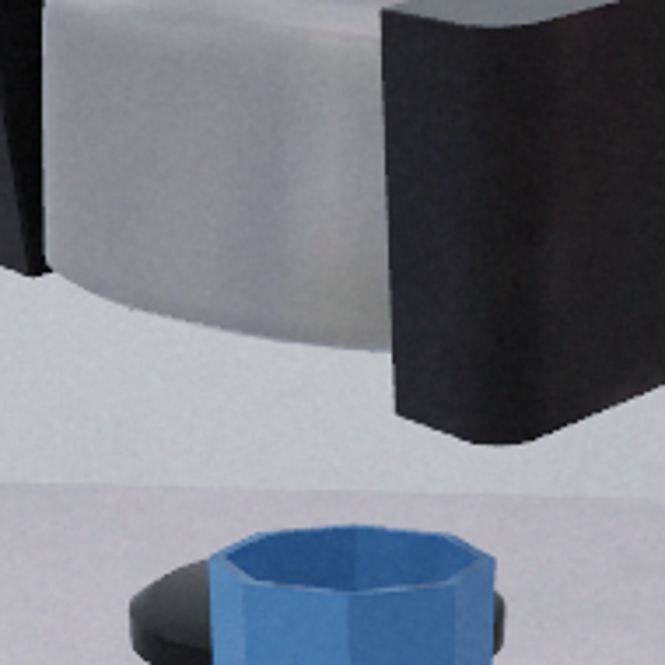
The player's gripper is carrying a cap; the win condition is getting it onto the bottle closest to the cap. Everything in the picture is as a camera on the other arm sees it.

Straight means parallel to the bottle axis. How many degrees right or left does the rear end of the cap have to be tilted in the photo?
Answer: 5° left.
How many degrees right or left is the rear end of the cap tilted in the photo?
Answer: 5° right.
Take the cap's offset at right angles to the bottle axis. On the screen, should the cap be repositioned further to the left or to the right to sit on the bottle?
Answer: It should be repositioned further to the right.
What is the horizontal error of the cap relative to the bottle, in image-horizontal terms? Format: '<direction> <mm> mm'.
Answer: left 0.8 mm
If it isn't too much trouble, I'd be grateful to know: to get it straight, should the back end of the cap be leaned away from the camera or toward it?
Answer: Away
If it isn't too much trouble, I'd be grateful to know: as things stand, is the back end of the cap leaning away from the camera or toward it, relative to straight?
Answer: Toward
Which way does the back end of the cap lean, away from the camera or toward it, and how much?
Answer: Toward the camera, 4 degrees.
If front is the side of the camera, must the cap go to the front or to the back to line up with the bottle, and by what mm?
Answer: To the back, 1.6 mm.
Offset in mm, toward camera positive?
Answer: 1.6 mm
